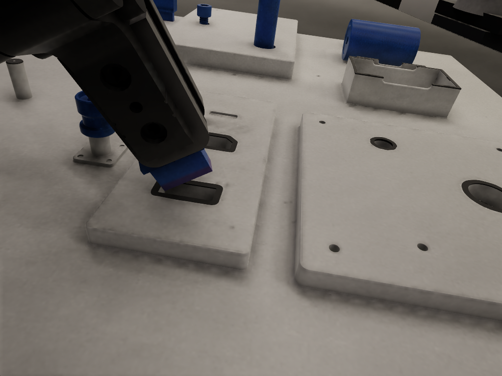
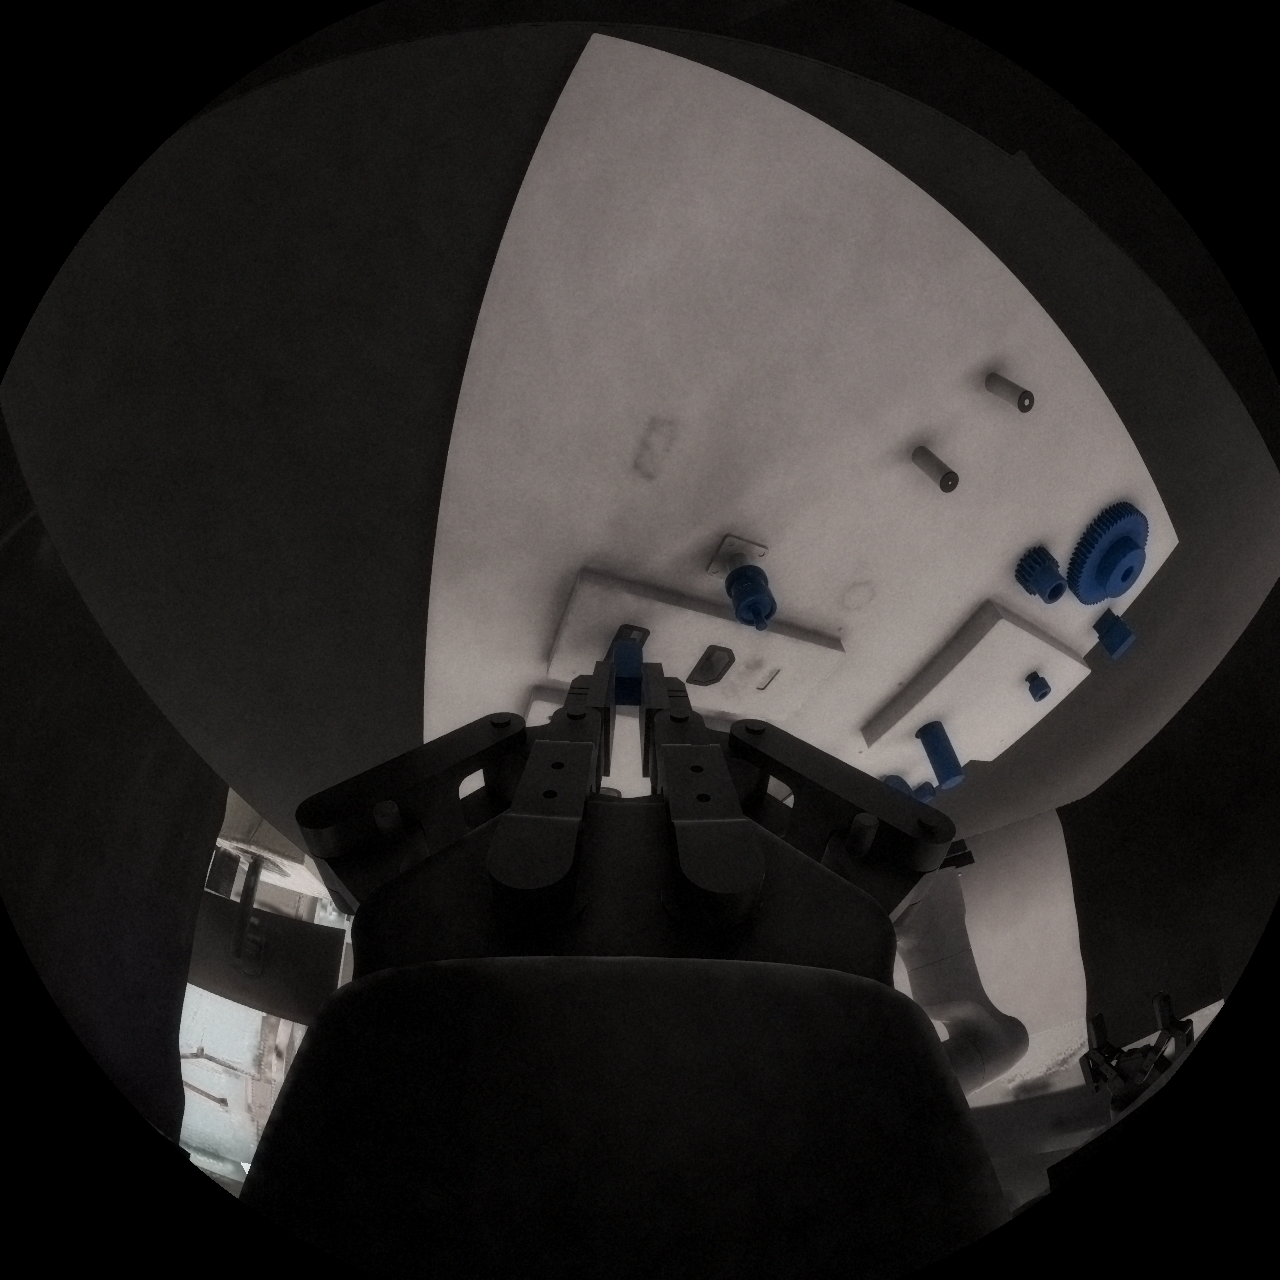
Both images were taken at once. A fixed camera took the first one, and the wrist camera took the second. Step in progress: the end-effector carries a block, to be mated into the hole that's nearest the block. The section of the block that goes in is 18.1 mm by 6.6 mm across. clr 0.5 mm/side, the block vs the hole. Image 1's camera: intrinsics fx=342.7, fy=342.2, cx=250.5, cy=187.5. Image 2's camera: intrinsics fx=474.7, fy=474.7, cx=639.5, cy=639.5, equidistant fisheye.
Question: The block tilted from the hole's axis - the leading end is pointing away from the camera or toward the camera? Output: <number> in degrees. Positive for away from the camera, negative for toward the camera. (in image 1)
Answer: 4

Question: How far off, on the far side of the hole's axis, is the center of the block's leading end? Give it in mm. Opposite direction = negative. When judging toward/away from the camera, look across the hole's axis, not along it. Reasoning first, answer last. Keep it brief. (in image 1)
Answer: Image 1: leading end at (188, 175), hole at (187, 190)
Image 2: leading end at (627, 661), hole at (625, 648)
Let g be the gap along the axis, d the offset away from image 1's camera, and s the offset to the right in image 1
s ≈ 0.2 mm
In image 1 it looks 5.0 mm out along the axis: 0.79 g + 0.61 d = 5.0
In image 2 it looks 0.3 mm across the axis (right is positive): 0.99 d - 0.11 s = 0.3
Solving: g = 6.1 mm, d = 0.3 mm
Answer: 0.3

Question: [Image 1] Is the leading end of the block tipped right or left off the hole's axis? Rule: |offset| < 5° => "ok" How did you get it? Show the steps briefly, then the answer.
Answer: Leading end at (188, 175)
10 mm back along its center line: (174, 154)
If it were straight, that would be at (187, 150)
The difference has a component of 13.9 px left
At about 3.11 px/mm, that's 13.9 / 3.11 = 4.5 mm
Its back end leans asin(4.5 / 10) = 27° that way, so its leading end points right
Answer: right

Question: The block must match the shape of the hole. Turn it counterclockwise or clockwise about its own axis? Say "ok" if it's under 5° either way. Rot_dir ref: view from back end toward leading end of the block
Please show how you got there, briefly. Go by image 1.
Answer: Across its leading end, its midline runs from (164, 185) to (211, 165)
Matched to the hole, that would run from (165, 179) to (211, 171)
So it's rolled about 18° counterclockwise
Answer: clockwise

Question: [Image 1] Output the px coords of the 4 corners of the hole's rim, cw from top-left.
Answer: (164, 179), (216, 188), (212, 201), (156, 191)

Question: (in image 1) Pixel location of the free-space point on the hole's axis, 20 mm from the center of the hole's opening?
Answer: (187, 140)

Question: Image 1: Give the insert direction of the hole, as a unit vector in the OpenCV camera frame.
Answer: [-0.10, 0.79, 0.60]

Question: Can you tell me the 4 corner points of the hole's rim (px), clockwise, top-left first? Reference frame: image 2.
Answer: (624, 628), (644, 632), (626, 667), (607, 663)

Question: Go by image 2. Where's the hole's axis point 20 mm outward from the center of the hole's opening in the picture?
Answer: (628, 689)

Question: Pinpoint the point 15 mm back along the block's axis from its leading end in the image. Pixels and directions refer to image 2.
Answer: (627, 676)

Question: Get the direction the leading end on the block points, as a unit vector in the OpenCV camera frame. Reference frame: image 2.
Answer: [-0.04, -0.31, 0.95]

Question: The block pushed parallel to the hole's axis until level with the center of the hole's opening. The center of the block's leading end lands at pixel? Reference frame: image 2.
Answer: (626, 649)

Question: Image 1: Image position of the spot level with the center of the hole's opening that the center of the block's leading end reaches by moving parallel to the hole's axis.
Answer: (188, 189)
